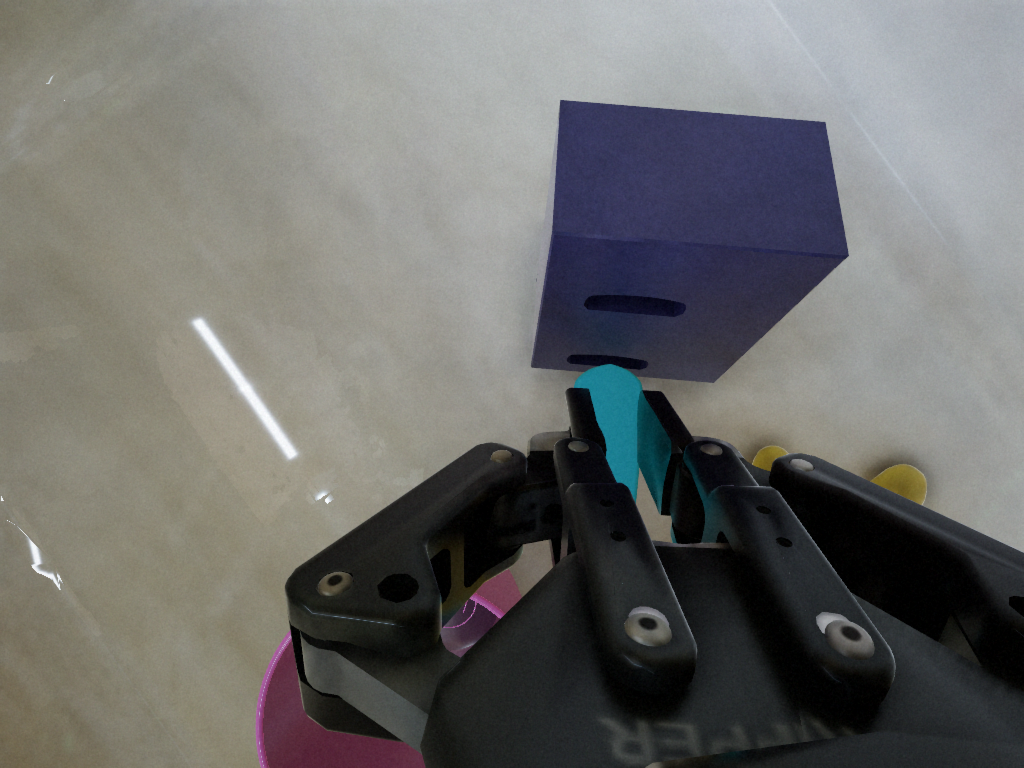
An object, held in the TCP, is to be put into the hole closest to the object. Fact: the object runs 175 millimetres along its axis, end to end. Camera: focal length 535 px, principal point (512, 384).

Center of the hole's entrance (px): (607, 361)
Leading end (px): (608, 365)
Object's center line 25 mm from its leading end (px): (608, 442)
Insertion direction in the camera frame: [0.08, -0.93, 0.36]
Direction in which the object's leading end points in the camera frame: [0.04, -0.99, 0.15]
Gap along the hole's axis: 0.003 m
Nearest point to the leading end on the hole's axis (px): (607, 369)
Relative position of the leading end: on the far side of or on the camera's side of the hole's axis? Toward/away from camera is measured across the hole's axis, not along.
Camera's side
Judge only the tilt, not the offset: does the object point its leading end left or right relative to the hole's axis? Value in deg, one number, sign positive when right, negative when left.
-0.3
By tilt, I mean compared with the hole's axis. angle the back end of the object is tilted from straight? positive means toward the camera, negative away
-12.7°
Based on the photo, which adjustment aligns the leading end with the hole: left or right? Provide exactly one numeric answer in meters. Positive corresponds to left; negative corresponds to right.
0.000
